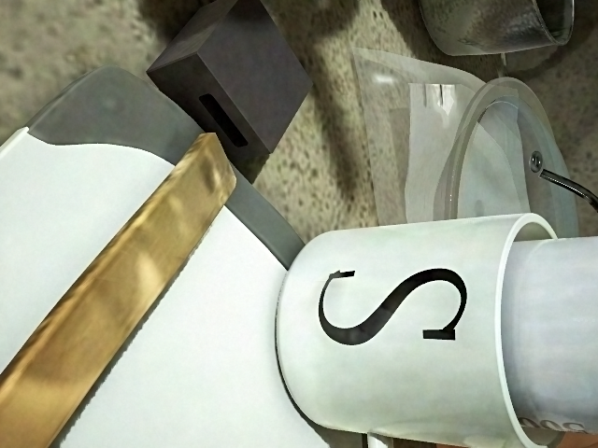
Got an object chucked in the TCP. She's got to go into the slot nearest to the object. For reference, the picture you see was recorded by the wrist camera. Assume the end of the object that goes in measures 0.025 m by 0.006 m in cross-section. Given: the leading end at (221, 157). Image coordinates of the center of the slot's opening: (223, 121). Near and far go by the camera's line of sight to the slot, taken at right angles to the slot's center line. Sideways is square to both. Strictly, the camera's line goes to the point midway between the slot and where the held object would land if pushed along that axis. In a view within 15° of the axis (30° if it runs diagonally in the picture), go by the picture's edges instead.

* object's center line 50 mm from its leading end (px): (168, 226)
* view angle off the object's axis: 34°
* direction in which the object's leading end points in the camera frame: [0.24, -0.54, 0.81]
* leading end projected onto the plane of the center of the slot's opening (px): (233, 137)
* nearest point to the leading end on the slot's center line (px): (210, 140)
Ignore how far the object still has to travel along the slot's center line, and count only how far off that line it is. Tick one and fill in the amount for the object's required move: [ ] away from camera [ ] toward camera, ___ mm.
Toward camera, 5.0 mm
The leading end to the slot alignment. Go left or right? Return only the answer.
left
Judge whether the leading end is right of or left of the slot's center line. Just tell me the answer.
right
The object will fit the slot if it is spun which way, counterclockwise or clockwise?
counterclockwise
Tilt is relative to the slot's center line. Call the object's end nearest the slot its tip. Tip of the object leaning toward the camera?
No
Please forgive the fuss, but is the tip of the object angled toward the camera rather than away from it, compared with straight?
No
